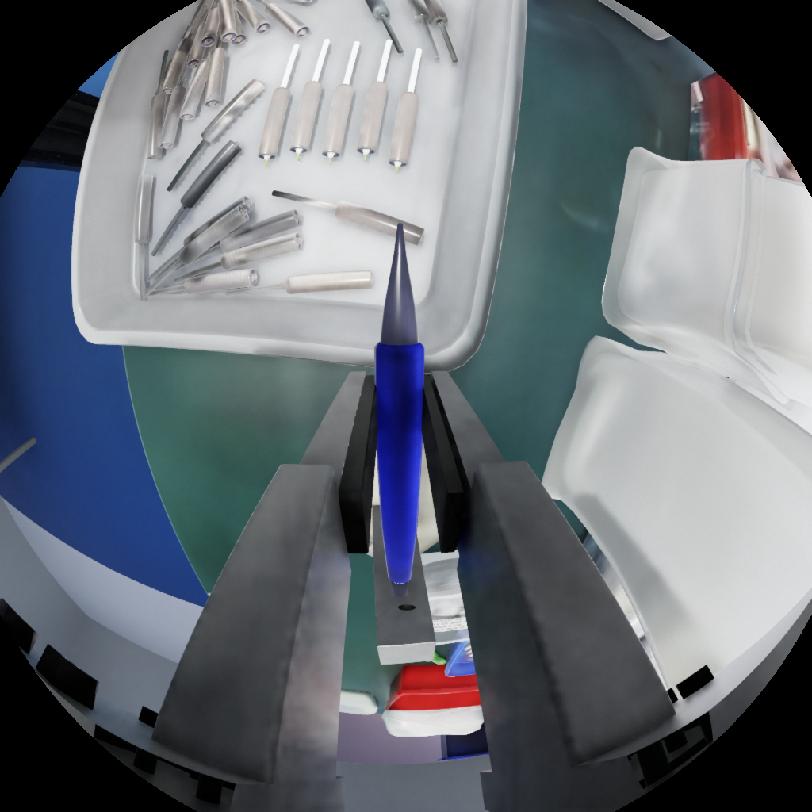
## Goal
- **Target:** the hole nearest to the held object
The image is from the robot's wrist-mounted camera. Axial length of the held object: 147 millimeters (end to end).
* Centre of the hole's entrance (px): [406, 607]
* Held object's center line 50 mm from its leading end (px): [399, 540]
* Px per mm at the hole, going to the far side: 1.6
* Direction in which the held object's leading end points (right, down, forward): [-0.01, 0.85, 0.52]
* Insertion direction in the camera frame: [0.00, 0.91, 0.41]
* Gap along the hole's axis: 11 mm
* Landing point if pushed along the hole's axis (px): [400, 606]
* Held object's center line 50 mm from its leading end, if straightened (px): [398, 527]
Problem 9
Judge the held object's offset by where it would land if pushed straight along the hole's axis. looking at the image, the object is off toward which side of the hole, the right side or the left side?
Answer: the left side
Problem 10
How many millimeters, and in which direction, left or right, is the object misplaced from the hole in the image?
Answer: 3 mm, left
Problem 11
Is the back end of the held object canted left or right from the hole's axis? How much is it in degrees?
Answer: Right, 1°
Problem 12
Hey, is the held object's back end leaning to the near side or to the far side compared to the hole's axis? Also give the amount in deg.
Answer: Near side, 7°
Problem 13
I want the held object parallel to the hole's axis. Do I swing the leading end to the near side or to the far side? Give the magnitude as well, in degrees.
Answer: Near side, 7°
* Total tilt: 7°
